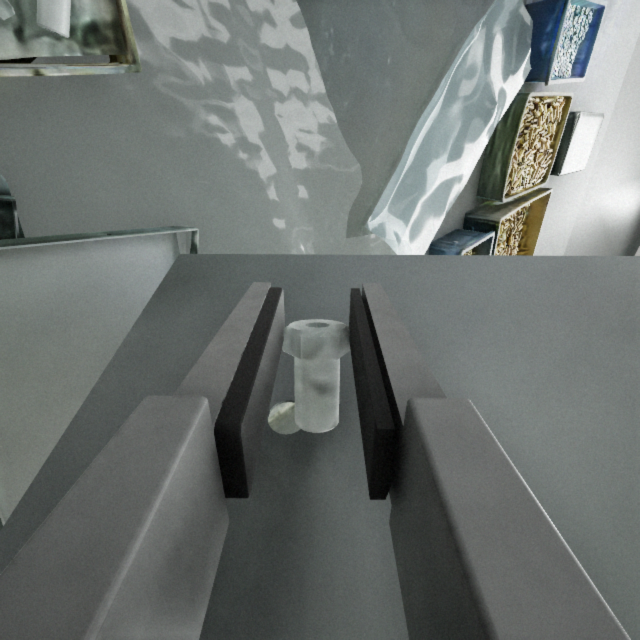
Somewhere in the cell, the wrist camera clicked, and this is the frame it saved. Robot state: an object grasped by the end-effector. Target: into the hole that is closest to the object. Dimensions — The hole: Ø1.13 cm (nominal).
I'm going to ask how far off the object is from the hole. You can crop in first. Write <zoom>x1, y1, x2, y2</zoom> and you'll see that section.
<zoom>180, 200, 470, 490</zoom>
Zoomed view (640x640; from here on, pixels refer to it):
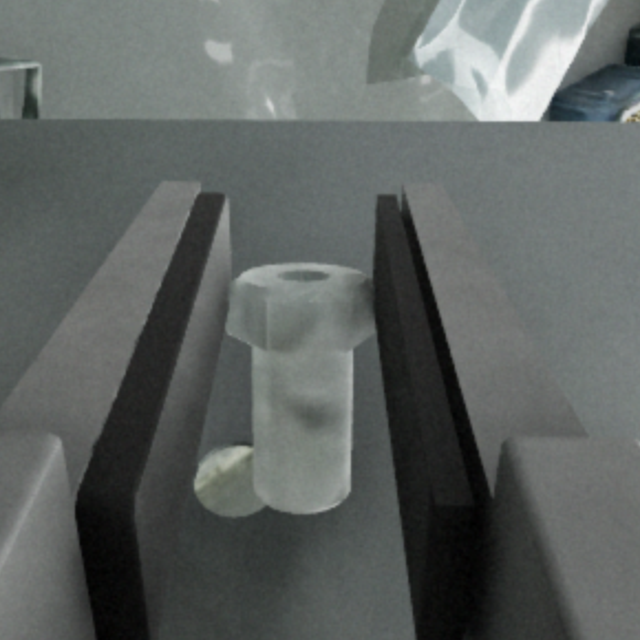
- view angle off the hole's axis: 34°
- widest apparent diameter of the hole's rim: 88 px
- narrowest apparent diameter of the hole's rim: 74 px
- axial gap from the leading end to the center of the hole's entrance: 10.0 mm
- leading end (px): x=301, y=491
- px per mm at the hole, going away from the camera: 6.6
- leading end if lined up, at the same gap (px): x=231, y=431
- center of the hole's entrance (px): x=237, y=478
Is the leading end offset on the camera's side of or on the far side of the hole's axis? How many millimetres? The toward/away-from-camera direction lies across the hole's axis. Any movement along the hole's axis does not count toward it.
9.2 mm to the camera's side
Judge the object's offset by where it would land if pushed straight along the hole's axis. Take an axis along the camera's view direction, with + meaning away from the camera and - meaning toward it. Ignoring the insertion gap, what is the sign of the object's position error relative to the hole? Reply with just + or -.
-
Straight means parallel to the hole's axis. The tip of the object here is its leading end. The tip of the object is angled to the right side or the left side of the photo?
It is angled to the left side.
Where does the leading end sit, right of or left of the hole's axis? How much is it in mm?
7.7 mm right
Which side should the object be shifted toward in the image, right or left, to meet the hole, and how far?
Left, 7.7 mm
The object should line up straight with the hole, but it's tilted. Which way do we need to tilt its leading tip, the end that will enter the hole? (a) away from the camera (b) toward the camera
a
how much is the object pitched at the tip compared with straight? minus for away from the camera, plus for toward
+29°
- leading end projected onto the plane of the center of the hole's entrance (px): x=302, y=537
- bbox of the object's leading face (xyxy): [253, 468, 350, 516]
